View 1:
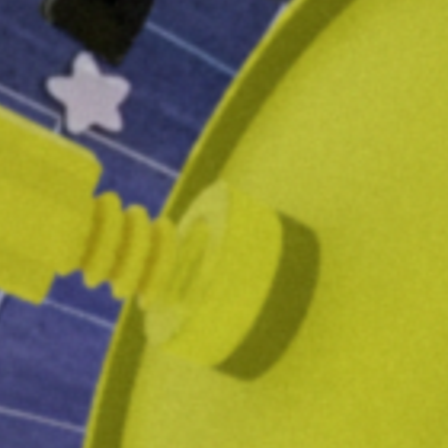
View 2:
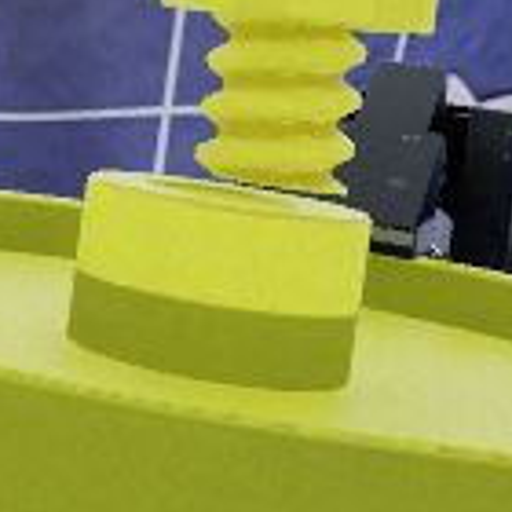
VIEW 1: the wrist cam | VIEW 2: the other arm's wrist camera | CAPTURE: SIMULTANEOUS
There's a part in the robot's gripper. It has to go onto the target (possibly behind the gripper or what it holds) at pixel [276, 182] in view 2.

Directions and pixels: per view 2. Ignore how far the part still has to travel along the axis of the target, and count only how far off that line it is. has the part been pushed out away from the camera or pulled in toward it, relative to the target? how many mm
pushed out away from the camera, 3 mm
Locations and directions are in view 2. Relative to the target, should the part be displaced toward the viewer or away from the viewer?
Toward the viewer
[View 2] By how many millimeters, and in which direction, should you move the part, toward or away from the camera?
3 mm toward the camera
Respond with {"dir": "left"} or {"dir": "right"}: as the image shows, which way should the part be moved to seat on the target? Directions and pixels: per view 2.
{"dir": "right"}
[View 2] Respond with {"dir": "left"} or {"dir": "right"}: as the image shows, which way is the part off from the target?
{"dir": "left"}
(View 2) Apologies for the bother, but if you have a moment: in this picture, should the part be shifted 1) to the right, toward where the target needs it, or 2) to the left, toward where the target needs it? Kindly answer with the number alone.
1
